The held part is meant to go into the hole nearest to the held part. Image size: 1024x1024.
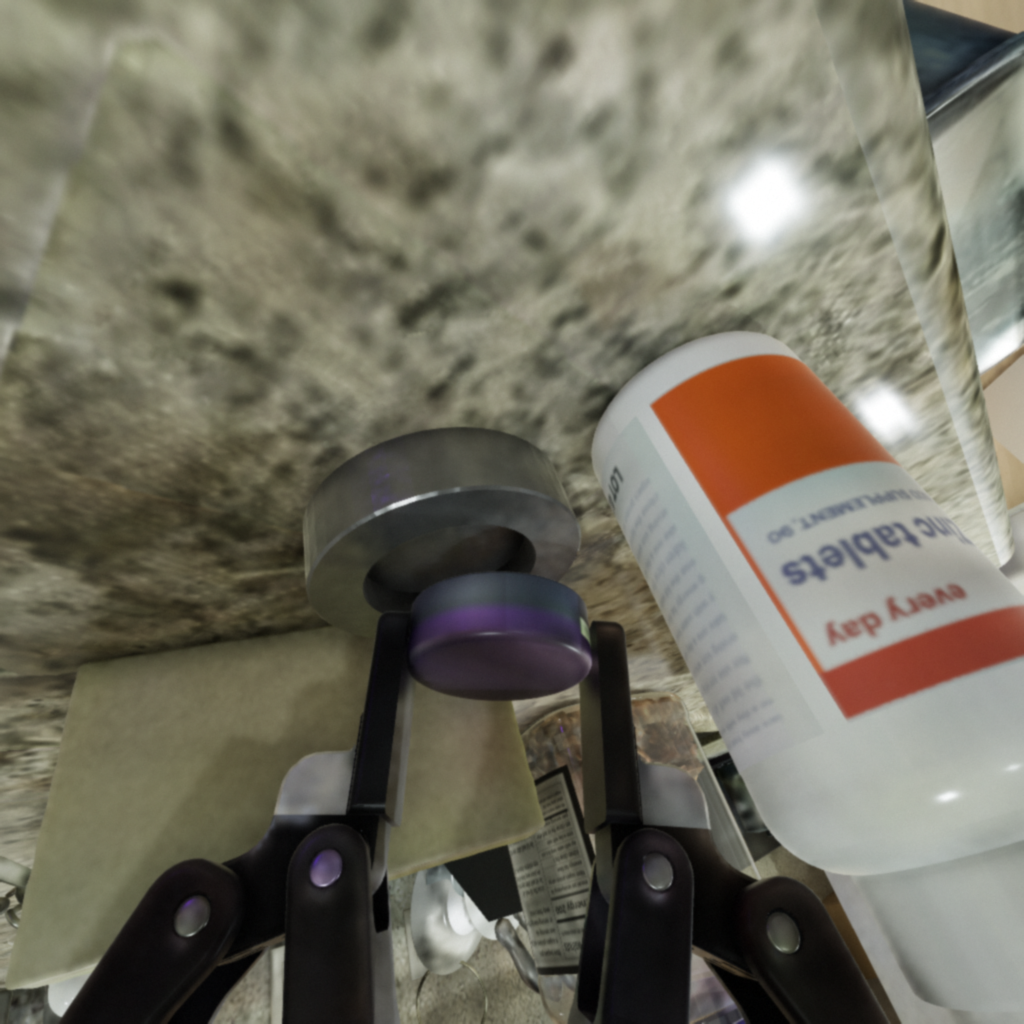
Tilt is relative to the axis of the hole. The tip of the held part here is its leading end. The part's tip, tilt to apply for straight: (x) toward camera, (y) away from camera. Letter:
x
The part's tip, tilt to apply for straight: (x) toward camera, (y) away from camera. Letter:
x
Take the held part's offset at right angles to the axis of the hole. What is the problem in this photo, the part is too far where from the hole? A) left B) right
B
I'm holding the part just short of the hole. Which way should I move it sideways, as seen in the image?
Left.
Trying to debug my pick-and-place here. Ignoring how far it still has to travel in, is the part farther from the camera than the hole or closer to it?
Farther
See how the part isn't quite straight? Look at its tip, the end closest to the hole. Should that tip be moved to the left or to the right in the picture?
Left
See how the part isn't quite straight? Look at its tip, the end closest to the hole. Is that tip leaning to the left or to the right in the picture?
Right
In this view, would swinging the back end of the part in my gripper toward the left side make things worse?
Yes
